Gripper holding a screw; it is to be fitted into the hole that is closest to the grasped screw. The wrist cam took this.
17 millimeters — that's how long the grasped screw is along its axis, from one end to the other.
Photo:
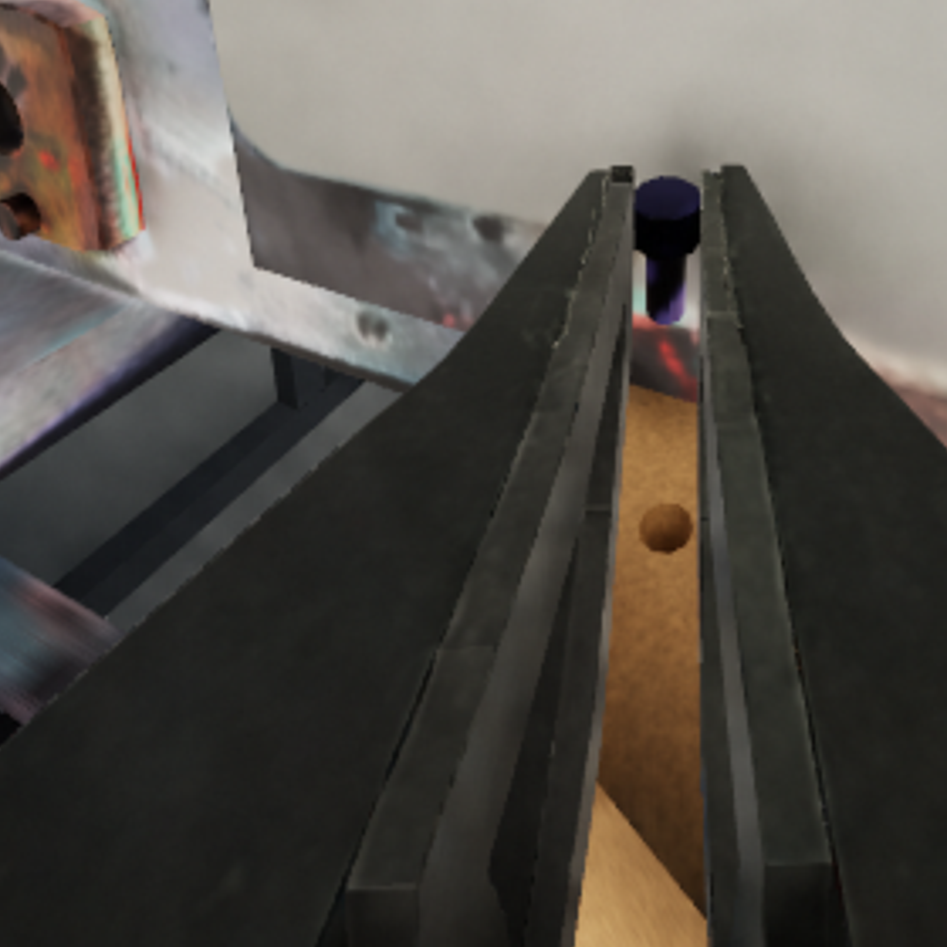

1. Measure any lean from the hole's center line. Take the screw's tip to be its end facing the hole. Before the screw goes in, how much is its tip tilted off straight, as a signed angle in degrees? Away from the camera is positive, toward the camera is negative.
+5°
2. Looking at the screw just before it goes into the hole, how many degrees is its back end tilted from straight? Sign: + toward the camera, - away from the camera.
+5°
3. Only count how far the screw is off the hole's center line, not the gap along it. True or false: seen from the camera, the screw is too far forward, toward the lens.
False
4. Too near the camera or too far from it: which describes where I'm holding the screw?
Too far from it.
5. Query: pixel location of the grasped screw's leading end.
[665, 313]
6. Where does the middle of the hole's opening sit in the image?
[666, 527]
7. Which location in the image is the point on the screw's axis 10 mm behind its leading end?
[666, 245]
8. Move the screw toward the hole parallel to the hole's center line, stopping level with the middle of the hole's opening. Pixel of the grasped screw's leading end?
[666, 500]
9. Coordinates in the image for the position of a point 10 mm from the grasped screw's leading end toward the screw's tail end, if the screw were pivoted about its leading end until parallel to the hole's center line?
[665, 241]
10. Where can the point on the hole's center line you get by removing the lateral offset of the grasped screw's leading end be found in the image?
[665, 334]
